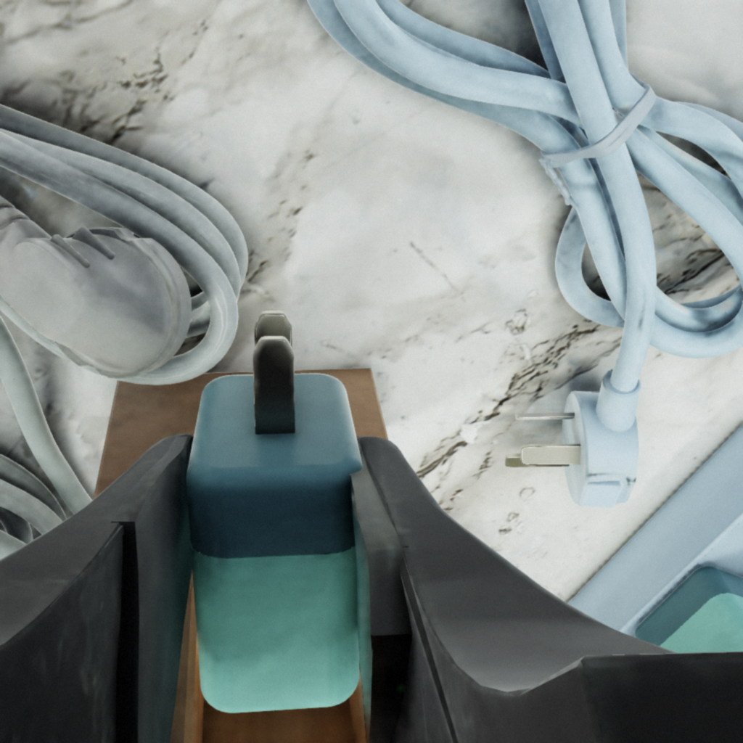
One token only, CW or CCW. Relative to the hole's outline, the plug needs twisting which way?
CCW
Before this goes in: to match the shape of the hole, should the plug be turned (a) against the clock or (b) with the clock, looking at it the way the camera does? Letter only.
a
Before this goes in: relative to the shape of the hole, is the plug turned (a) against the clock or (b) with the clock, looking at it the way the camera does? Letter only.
b
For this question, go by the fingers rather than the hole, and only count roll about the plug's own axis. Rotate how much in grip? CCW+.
-4°
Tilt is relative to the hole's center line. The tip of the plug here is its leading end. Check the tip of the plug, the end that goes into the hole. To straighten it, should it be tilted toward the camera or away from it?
Away from it
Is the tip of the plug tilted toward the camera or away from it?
toward
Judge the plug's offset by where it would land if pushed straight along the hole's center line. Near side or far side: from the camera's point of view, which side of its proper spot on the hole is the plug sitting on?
Near side
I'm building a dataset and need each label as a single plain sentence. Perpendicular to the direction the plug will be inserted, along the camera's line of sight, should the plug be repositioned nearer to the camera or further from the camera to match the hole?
It should be repositioned further from the camera.
